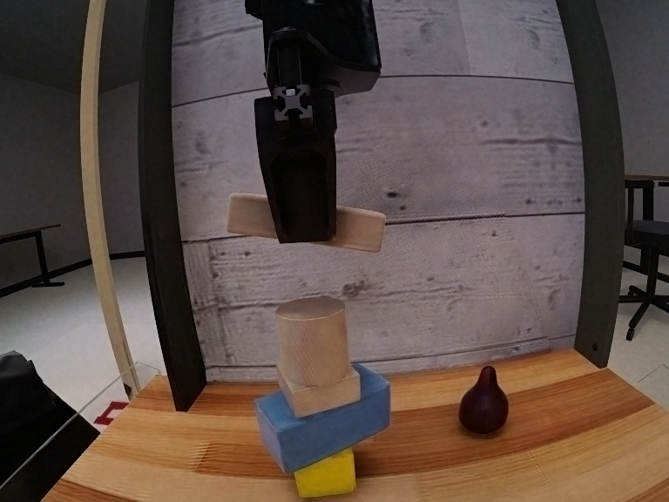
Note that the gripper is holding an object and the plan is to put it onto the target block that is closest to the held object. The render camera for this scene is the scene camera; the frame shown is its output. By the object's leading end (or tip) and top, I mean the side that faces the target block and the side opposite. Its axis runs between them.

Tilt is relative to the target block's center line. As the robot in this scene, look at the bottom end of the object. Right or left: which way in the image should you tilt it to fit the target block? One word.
right
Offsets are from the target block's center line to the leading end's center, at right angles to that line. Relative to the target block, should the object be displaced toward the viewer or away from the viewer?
Toward the viewer
